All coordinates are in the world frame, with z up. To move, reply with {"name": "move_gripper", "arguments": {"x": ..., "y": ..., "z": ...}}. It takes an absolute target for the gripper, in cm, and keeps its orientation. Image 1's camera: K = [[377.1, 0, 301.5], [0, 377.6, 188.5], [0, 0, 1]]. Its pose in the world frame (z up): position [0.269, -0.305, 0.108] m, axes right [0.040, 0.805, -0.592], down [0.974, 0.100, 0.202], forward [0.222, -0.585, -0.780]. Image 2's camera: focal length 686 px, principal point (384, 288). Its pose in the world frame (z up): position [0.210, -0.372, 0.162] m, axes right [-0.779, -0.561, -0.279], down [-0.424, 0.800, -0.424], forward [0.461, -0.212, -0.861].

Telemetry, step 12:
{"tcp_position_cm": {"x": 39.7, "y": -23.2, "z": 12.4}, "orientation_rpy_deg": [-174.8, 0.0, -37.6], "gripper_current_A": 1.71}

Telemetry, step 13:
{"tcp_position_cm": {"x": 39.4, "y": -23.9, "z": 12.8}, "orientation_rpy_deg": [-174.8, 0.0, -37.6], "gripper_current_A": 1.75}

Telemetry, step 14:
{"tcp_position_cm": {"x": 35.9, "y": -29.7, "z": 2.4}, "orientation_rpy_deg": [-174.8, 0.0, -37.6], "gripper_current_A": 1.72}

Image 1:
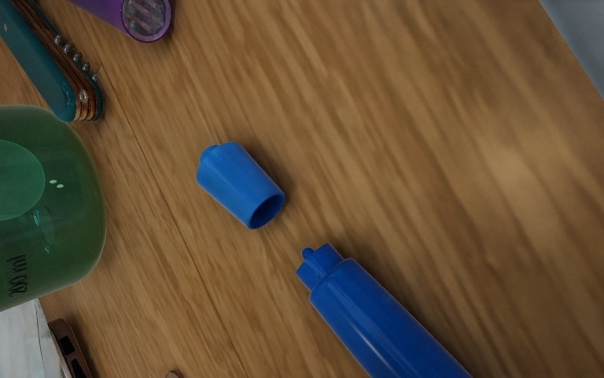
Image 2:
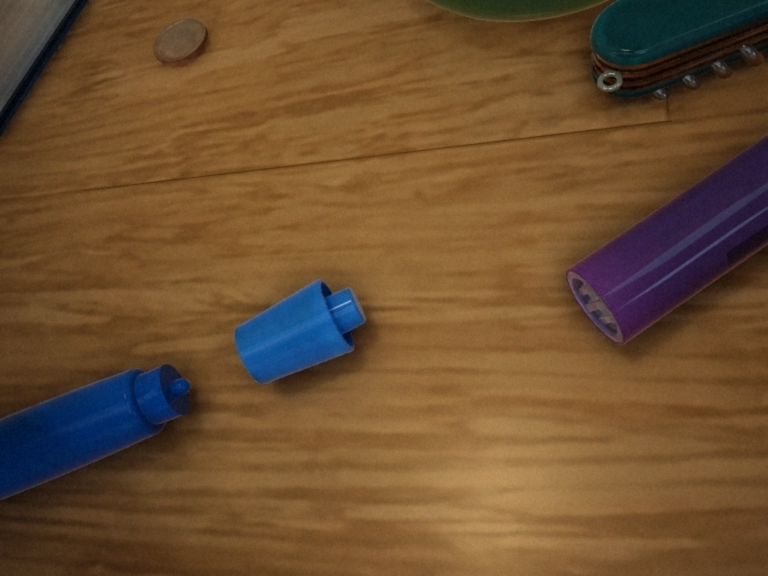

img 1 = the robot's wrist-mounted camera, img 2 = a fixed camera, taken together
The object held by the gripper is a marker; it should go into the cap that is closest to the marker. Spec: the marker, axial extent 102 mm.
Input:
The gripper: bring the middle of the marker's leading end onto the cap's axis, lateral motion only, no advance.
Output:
{"name": "move_gripper", "arguments": {"x": 35.9, "y": -29.7, "z": 2.4}}
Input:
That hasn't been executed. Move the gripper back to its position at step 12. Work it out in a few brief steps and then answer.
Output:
Now at {"x": 35.9, "y": -29.7, "z": 2.4}
Move by {"x": 3.8, "y": 6.5, "z": 10.0}
x: 35.9 + 3.8 = 39.7
y: -29.7 + 6.5 = -23.2
z: 2.4 + 10.0 = 12.4
Answer: {"name": "move_gripper", "arguments": {"x": 39.7, "y": -23.2, "z": 12.4}}
